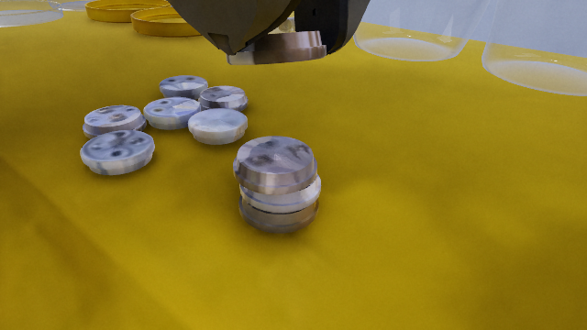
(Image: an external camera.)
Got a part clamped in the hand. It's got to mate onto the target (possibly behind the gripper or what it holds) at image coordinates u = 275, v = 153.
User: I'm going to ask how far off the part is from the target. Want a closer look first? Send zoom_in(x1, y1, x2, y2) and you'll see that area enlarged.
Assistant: zoom_in(150, 0, 400, 250)
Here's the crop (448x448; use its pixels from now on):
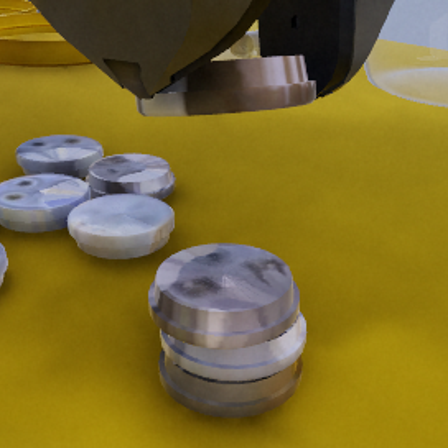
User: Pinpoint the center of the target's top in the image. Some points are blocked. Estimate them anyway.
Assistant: [224, 274]
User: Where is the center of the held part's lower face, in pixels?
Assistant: [227, 108]
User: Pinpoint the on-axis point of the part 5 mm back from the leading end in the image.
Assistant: [224, 72]
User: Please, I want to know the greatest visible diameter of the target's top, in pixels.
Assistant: 136 px
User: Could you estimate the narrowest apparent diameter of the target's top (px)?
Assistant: 69 px
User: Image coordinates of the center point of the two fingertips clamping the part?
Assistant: [227, 117]
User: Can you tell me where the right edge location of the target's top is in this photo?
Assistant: [293, 274]
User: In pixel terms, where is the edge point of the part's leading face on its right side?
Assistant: [315, 101]
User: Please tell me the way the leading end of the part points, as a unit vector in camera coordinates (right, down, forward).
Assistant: [0.07, 0.94, 0.33]
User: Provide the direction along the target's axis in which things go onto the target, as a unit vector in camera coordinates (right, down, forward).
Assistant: [-0.03, 0.85, 0.53]
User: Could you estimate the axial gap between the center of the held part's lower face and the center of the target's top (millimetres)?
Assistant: 28 mm
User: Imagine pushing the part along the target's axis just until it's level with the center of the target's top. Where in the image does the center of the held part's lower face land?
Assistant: [226, 274]
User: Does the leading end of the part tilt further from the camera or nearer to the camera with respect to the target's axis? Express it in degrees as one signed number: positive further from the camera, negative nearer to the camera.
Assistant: -13
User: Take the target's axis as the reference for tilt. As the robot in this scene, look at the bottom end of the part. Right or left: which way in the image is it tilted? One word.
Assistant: right
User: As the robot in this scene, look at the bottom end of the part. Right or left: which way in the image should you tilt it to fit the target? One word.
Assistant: left
